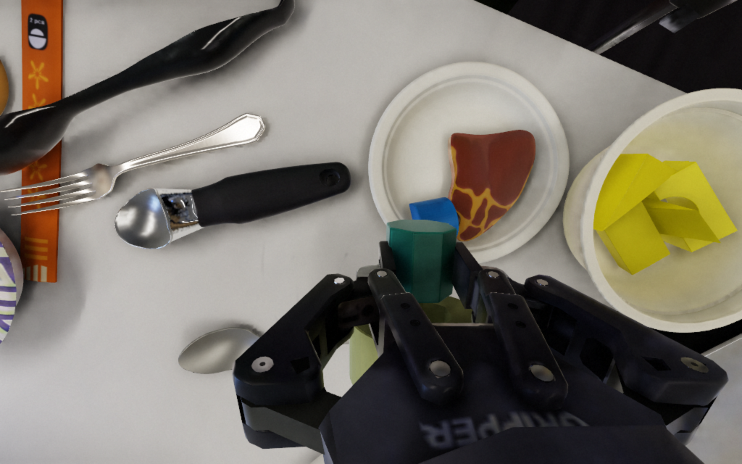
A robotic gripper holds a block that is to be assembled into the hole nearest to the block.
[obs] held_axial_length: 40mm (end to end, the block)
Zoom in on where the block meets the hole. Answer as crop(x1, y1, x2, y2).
crop(340, 180, 500, 340)
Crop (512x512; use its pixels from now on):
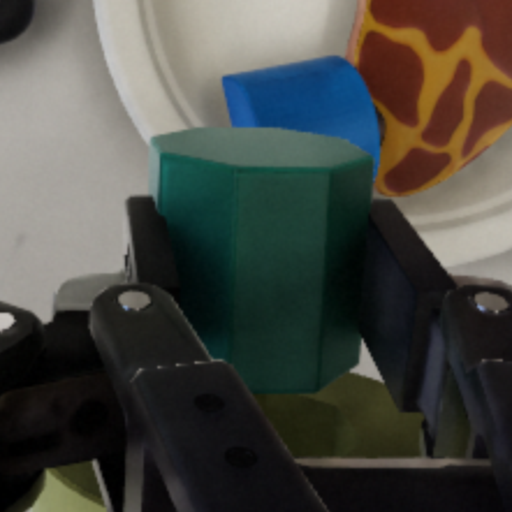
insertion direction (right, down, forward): [-0.01, 0.99, 0.13]

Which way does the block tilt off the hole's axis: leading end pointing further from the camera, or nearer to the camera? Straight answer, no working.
further

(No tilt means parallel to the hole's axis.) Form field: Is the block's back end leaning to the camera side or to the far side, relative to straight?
The back end leans 5.1° to the camera side.
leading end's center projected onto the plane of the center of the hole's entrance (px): [245, 423]
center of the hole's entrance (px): [244, 424]
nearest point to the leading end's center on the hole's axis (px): [246, 351]

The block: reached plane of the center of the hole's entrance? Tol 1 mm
no
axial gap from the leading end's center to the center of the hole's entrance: 14.4 mm
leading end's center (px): [247, 350]
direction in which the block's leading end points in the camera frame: [-0.01, 0.97, 0.22]
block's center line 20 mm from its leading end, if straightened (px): [251, 247]
